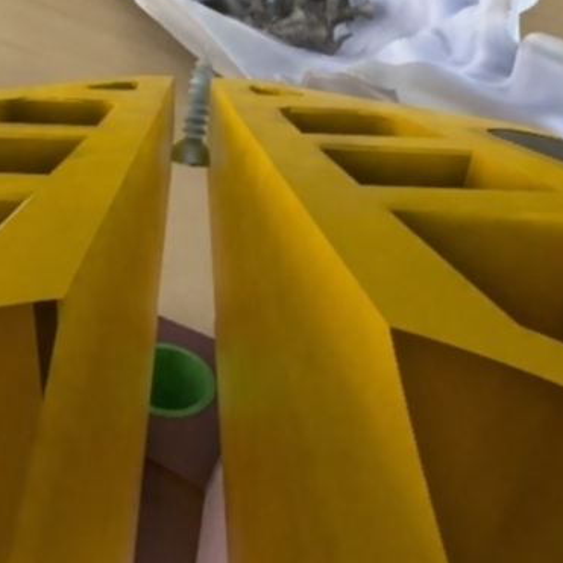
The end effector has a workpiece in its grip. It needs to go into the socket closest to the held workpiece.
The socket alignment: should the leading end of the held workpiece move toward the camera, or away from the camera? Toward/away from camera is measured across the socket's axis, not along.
toward

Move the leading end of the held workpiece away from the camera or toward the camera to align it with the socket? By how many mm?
toward, 5 mm

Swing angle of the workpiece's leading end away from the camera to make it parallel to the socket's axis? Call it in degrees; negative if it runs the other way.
0

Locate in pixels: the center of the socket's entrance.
(165, 376)

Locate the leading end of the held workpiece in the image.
(189, 163)

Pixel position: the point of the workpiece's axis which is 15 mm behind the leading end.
(205, 56)

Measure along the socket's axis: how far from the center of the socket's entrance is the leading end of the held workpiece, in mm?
25 mm

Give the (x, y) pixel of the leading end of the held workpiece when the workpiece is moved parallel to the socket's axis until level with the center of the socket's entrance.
(162, 349)
